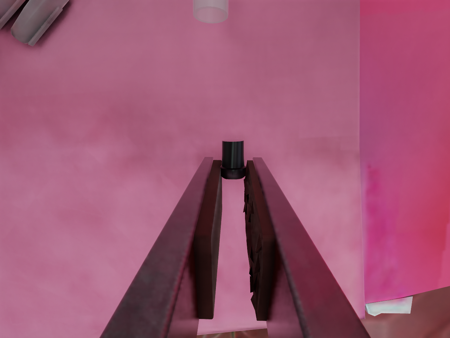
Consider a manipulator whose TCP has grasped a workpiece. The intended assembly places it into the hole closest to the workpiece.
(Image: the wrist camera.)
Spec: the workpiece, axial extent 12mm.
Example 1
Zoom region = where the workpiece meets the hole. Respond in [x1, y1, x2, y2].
[40, 0, 320, 280]
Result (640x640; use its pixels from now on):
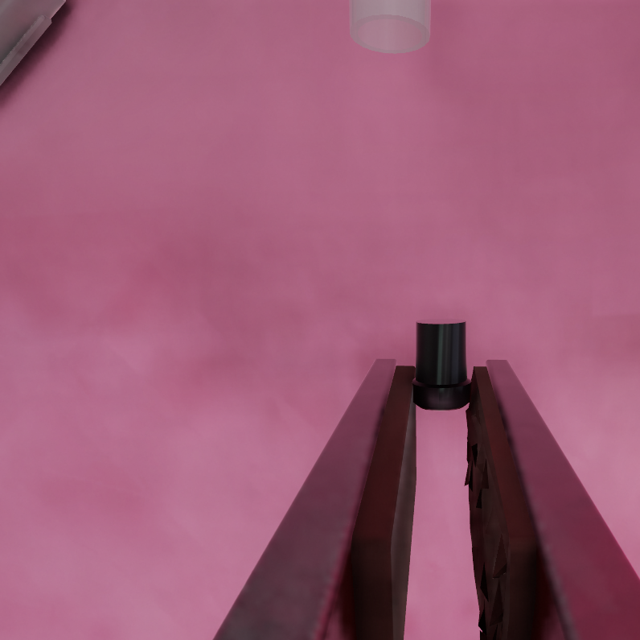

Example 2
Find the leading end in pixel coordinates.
(440, 321)

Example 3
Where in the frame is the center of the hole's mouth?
(389, 35)

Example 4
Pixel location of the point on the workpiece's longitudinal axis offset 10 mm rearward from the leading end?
(441, 391)

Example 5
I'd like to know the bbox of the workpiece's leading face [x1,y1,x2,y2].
[415, 318, 466, 324]

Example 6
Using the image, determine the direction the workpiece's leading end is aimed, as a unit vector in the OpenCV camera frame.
[-0.02, -0.97, -0.24]

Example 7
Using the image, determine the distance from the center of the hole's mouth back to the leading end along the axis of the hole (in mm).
33.9

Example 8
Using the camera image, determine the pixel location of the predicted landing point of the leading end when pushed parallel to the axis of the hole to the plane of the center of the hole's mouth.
(448, 44)

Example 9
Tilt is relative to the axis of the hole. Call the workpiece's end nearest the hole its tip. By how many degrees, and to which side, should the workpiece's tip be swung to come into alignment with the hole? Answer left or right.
2 degrees, right

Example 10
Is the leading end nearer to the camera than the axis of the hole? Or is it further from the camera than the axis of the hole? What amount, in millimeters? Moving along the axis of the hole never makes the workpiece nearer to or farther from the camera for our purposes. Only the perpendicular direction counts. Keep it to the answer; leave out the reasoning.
1.9 mm further

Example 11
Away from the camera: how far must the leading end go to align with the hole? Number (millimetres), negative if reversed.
-1.9

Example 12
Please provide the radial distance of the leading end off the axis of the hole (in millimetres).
7.3
